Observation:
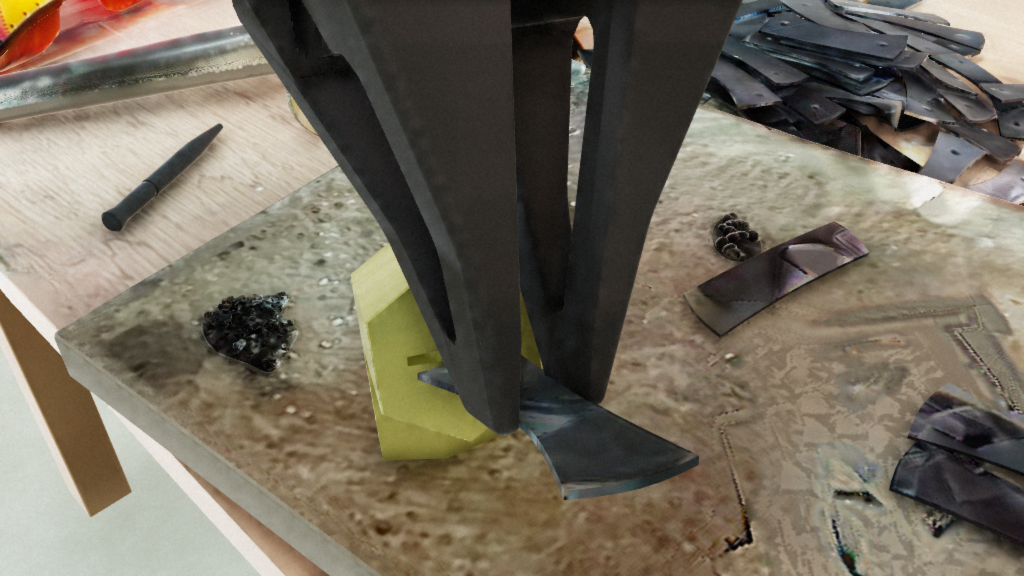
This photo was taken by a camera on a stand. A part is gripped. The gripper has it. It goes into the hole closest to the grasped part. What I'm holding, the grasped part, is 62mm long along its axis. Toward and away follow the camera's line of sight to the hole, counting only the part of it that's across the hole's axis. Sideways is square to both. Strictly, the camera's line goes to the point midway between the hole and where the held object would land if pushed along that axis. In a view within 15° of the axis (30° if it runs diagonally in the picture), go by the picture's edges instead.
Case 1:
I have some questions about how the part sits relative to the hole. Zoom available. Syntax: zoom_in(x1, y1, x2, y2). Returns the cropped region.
zoom_in(340, 246, 670, 576)
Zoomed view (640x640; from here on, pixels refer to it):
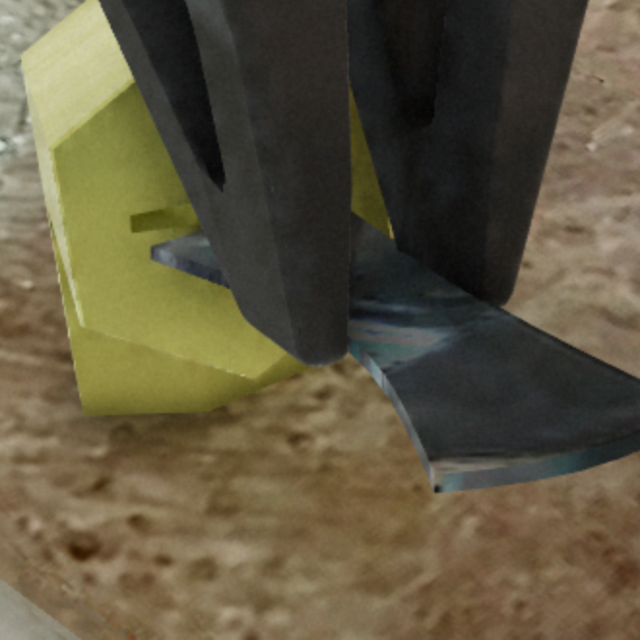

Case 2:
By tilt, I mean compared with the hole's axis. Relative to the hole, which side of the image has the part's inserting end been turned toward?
Left

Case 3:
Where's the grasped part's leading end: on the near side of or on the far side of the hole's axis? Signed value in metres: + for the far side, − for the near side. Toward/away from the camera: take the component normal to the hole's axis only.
0.0001
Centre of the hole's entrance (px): (227, 207)
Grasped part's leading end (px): (237, 224)
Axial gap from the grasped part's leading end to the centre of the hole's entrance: 0.0057 m
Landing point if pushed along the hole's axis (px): (227, 208)
